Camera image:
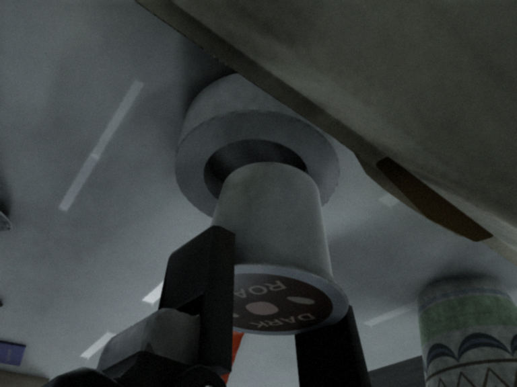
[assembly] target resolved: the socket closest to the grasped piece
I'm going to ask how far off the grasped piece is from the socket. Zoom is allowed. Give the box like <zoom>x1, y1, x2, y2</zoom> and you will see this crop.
<zoom>150, 120, 390, 360</zoom>
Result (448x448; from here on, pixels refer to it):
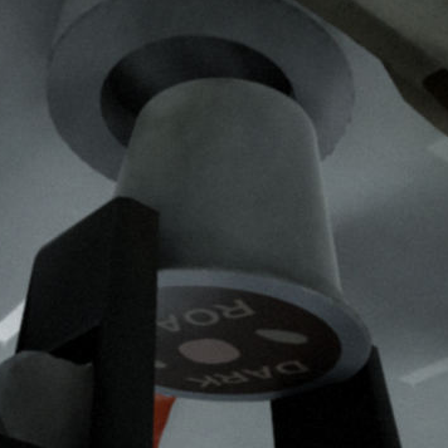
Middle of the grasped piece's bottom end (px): (224, 140)
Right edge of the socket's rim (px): (296, 114)
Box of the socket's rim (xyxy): [100, 35, 296, 172]
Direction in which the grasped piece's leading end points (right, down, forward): [0.07, -0.76, 0.64]
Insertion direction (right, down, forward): [0.04, -0.74, 0.67]
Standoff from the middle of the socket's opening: 4.0 mm
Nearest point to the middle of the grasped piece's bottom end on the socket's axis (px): (197, 125)
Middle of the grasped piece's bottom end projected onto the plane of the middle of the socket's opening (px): (225, 126)

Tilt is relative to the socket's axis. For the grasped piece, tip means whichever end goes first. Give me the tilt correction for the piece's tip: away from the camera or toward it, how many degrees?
Away from the camera, 3°

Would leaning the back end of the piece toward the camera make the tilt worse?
No

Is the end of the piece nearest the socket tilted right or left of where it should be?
right

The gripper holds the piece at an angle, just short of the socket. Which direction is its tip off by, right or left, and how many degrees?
Right, 2 degrees

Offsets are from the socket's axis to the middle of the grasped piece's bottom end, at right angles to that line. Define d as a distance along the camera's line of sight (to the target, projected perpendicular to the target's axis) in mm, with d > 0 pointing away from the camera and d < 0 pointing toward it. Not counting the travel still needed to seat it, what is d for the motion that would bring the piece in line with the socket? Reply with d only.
-4.1

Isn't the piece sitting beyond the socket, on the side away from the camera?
Yes

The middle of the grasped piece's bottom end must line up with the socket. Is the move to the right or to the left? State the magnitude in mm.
Left, 5.7 mm
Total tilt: 3°
